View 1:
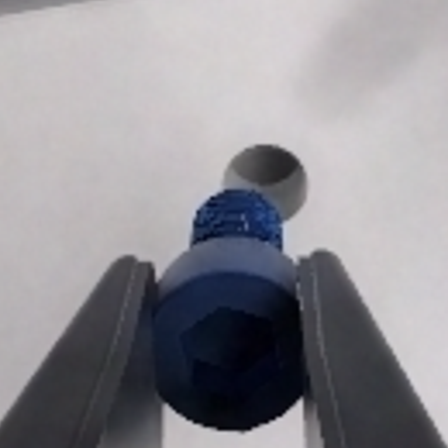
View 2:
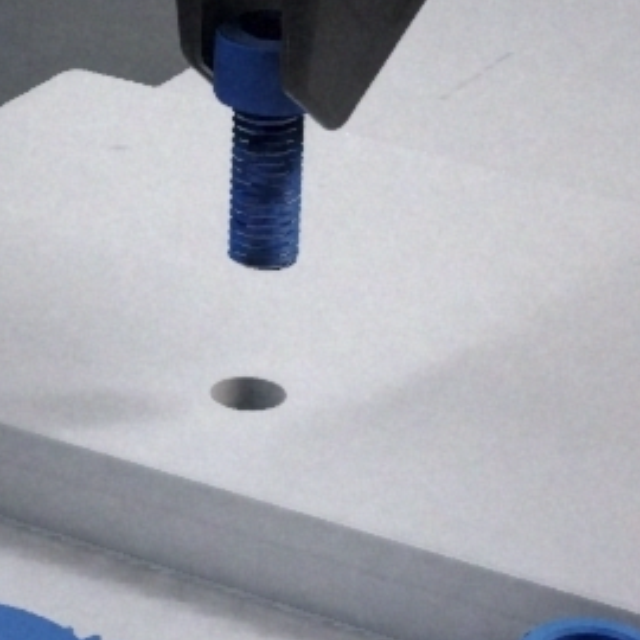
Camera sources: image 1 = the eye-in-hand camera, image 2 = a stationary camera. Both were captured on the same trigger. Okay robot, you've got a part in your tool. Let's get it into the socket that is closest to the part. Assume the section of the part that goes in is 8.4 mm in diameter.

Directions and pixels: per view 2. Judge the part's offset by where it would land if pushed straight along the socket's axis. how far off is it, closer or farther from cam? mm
closer, 3 mm

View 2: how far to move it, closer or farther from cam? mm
farther, 3 mm

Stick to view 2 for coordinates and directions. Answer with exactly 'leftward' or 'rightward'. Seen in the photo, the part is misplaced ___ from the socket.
rightward
